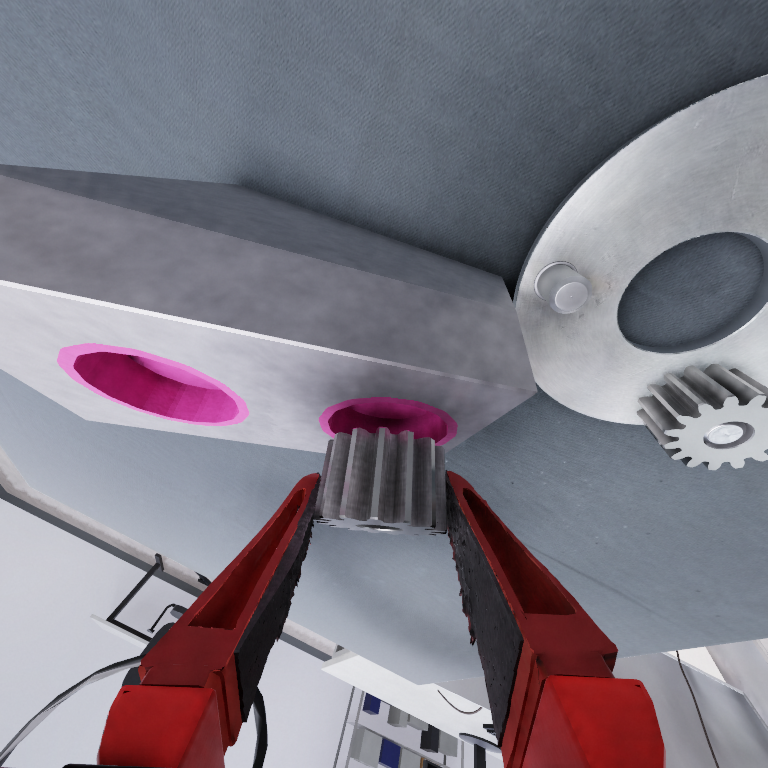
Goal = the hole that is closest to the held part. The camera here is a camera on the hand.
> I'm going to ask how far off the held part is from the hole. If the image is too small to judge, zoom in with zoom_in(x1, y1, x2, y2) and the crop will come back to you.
zoom_in(290, 340, 530, 580)
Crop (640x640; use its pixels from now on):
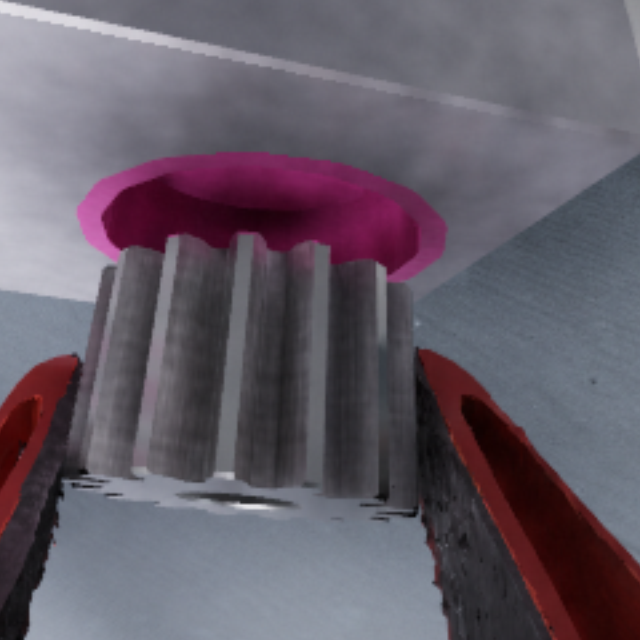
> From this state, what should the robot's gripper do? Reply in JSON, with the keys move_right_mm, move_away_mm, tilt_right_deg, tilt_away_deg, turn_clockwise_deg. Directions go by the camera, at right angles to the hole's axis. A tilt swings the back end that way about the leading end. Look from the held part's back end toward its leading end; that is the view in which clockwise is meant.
{"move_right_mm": 0.1, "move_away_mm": 0.2, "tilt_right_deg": 1, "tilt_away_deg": 1, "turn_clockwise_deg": 0}
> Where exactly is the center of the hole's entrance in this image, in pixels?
(260, 240)
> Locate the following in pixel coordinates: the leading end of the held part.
(256, 293)
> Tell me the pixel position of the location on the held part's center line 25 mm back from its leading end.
(239, 495)
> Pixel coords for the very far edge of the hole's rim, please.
(257, 292)
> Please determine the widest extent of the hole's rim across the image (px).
318 px
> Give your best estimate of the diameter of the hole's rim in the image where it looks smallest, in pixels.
124 px
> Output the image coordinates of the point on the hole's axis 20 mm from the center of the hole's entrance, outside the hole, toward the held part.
(251, 385)
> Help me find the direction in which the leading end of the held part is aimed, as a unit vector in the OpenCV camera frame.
[0.08, -0.84, 0.54]
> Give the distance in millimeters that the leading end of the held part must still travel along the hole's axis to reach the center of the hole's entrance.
7.9 mm
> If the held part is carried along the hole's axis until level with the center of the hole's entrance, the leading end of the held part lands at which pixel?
(259, 240)
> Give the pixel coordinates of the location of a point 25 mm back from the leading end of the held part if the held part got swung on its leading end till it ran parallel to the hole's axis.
(244, 496)
